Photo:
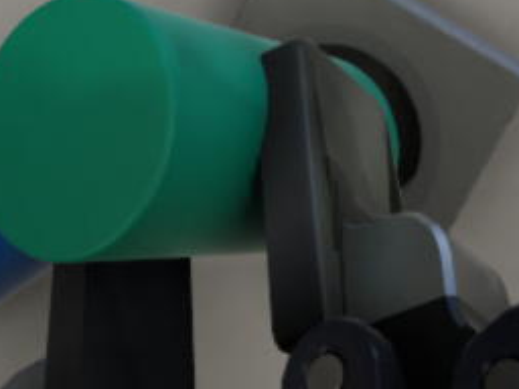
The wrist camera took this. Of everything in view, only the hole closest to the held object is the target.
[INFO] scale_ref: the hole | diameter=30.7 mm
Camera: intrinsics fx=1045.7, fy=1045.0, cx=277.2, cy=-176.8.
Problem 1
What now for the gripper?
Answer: Swing the held object's tail end 17° right and 11° toward the bottom of the picture, pivoting on its leading end. Then slide it straight in.

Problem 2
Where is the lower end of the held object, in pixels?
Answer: [314, 150]

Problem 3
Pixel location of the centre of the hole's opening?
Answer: [329, 136]

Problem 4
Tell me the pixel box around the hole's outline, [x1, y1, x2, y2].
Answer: [241, 43, 420, 231]

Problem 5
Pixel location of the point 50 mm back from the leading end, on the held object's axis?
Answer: [116, 127]

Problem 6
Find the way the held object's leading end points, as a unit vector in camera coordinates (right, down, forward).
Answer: [0.50, 0.31, 0.81]

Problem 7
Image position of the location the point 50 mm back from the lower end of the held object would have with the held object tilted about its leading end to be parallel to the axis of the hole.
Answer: [226, 225]

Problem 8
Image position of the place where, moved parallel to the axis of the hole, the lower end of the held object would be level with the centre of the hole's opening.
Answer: [328, 138]
